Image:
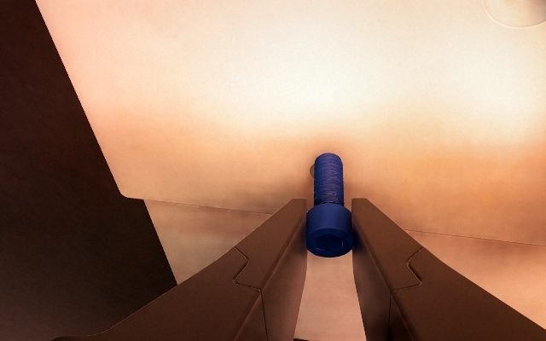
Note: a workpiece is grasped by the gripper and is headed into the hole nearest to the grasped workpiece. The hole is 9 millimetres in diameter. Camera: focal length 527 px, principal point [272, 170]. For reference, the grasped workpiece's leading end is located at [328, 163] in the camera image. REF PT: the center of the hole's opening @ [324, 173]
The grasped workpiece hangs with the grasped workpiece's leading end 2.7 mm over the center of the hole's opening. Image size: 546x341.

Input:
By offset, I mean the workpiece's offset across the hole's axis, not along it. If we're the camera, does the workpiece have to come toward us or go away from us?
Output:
away from us
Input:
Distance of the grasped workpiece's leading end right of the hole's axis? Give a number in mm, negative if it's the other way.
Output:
+0.4
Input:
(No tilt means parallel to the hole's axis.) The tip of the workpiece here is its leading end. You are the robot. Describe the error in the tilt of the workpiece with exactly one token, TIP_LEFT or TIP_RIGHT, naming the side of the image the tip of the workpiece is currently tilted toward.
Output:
TIP_LEFT
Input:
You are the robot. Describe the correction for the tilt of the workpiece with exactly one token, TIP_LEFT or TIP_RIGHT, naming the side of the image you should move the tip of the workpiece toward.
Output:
TIP_RIGHT
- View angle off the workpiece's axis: 45°
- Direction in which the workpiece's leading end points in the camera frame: [0.07, -0.71, 0.70]
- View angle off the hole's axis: 46°
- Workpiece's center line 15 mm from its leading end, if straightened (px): [319, 201]
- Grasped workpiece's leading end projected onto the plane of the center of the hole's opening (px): [330, 156]
